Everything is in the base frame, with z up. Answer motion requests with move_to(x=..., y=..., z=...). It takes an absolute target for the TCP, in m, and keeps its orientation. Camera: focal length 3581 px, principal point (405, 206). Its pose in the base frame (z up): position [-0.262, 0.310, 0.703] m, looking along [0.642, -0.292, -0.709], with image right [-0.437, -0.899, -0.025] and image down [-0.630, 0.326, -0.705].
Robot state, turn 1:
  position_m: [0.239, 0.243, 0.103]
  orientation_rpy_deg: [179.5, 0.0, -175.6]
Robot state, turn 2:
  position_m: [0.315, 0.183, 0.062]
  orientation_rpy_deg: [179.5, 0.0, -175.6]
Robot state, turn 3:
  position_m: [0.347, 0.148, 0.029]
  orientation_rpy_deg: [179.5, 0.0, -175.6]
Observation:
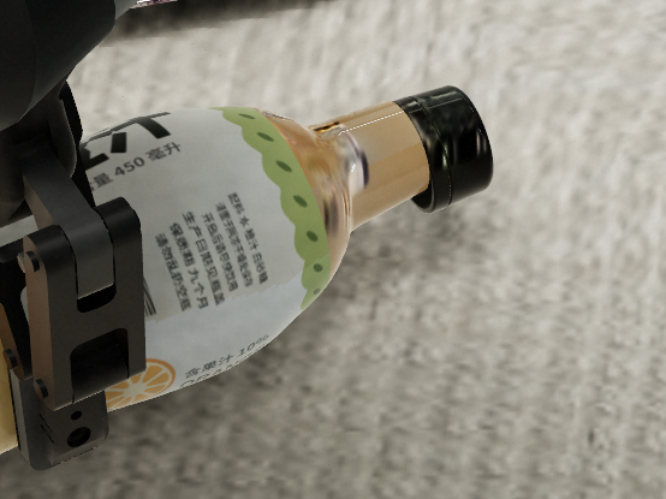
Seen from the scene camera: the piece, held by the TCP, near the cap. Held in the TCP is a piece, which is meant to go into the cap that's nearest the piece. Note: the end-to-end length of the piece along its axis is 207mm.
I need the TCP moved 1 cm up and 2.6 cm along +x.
move_to(x=0.373, y=0.148, z=0.039)
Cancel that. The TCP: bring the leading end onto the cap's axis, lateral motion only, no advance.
move_to(x=0.349, y=0.148, z=0.022)
